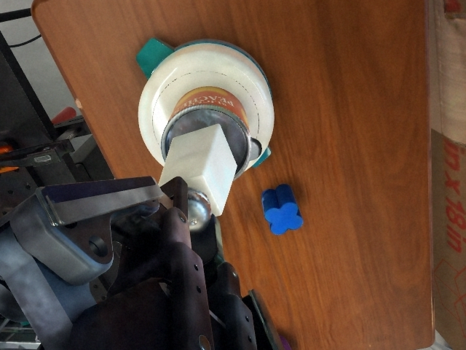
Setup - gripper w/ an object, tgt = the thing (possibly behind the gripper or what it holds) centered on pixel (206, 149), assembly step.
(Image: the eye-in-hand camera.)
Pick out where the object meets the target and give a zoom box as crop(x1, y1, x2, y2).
crop(150, 80, 300, 230)
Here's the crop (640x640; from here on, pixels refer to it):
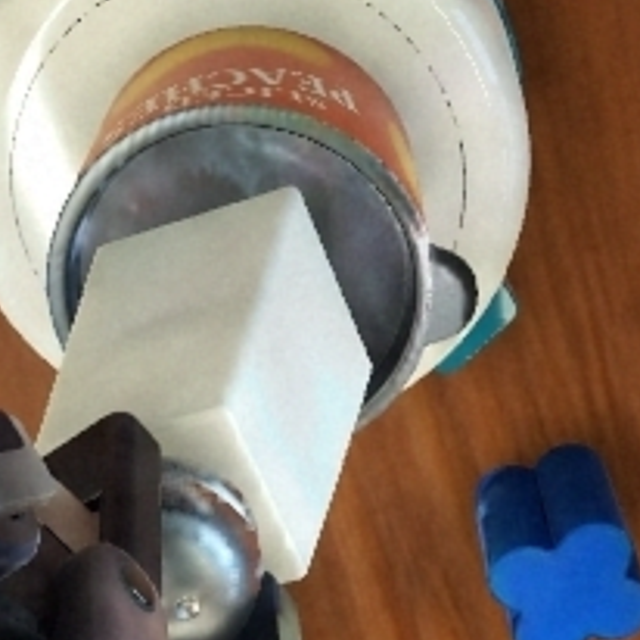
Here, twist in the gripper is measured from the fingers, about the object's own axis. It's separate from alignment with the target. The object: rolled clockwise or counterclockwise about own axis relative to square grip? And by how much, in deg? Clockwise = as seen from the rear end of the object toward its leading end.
Clockwise, 13.7°
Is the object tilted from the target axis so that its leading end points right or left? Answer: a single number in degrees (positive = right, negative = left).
4.4
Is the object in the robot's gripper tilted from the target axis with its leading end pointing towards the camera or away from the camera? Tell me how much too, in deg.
Towards, 5.2°
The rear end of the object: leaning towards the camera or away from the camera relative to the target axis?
Away
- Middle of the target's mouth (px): (241, 296)
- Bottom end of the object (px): (237, 307)
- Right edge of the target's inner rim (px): (413, 319)
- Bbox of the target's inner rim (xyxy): [67, 125, 415, 448]
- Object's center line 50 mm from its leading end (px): (185, 484)
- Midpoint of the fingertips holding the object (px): (145, 549)
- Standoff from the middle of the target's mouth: 5.0 mm
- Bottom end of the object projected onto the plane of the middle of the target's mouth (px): (239, 295)
